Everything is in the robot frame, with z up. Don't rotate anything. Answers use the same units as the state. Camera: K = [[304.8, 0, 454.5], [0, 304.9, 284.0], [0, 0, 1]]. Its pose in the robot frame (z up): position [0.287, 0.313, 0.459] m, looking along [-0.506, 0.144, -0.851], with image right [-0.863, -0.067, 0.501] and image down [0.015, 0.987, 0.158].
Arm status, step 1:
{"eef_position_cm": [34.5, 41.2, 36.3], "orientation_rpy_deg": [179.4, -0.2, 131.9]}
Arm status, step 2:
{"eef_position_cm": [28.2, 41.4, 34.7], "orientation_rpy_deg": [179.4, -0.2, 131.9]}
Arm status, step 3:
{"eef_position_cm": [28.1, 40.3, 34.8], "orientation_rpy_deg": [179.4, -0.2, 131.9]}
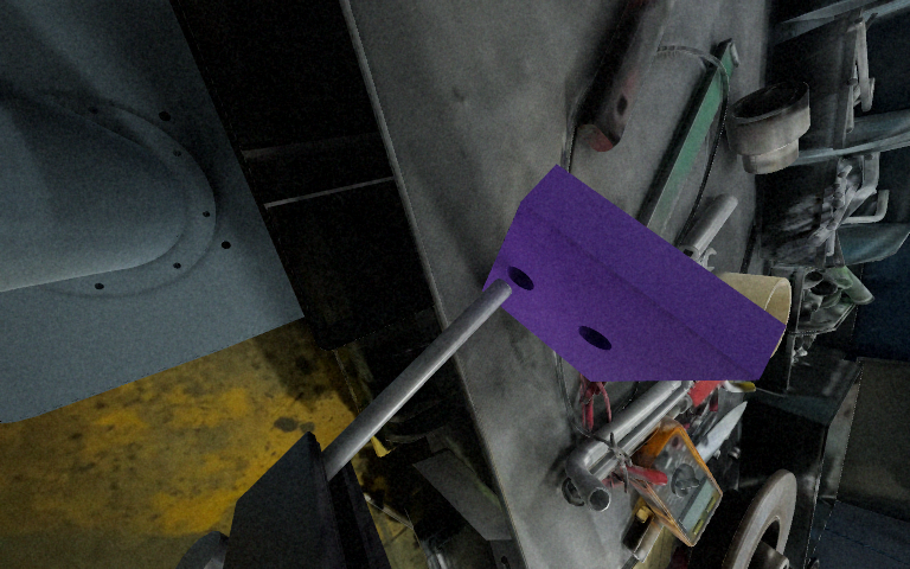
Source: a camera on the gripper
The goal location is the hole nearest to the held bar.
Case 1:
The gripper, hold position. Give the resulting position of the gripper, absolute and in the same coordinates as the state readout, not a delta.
[28.1, 40.3, 34.8]
